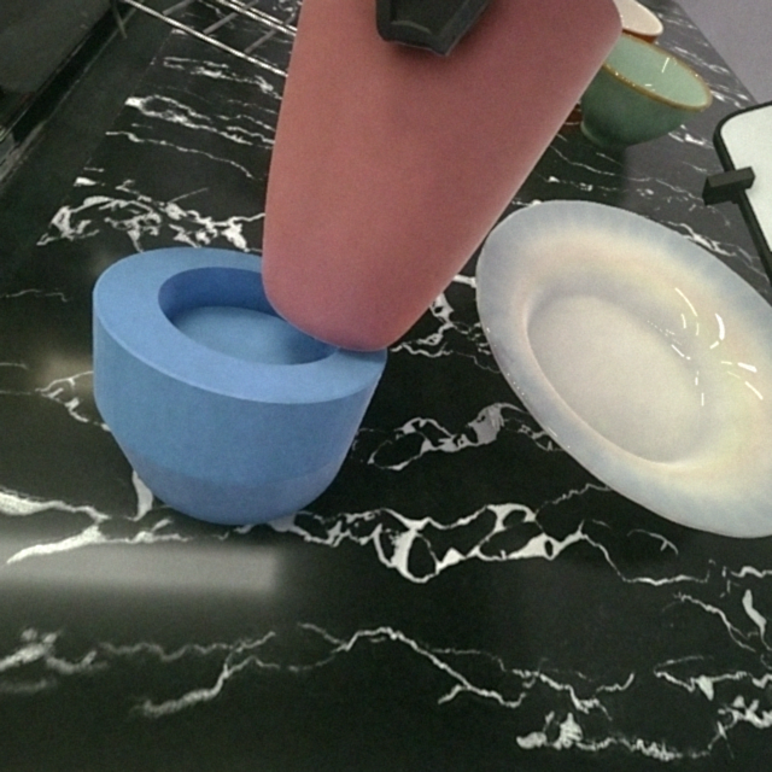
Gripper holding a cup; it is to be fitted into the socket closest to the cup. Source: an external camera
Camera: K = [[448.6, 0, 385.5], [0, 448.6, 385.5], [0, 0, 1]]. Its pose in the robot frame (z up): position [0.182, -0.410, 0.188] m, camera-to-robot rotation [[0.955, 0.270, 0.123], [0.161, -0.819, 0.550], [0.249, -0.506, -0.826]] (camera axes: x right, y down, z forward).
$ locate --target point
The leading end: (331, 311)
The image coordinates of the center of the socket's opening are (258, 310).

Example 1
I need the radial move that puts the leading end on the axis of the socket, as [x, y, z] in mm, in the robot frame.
[-23.2, -12.6, 6.9]
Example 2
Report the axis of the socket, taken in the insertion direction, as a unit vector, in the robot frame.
[-0.06, -0.39, -0.92]
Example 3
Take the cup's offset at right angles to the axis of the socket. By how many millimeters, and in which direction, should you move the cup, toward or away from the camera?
12.1 mm toward the camera
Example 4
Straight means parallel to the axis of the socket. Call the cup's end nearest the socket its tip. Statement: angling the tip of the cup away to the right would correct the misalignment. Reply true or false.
true
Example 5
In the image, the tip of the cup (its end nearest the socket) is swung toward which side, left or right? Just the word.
left
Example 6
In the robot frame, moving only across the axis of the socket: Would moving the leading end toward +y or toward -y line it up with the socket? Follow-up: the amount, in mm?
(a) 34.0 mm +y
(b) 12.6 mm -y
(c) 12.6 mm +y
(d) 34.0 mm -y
b
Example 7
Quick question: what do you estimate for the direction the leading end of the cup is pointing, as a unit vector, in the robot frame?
[-0.14, -0.39, -0.91]
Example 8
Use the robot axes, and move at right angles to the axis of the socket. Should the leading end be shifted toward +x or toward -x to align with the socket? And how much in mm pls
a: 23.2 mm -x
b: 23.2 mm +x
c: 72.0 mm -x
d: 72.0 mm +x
a
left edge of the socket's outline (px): (163, 282)
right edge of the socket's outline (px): (344, 336)
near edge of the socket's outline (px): (237, 358)
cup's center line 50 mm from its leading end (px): (387, 180)
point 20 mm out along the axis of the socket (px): (270, 256)
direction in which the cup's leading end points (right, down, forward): [-0.42, 0.74, 0.52]
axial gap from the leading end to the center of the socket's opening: 1.9 mm
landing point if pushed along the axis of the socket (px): (329, 315)
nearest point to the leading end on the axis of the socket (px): (259, 305)
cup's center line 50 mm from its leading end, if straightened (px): (375, 174)
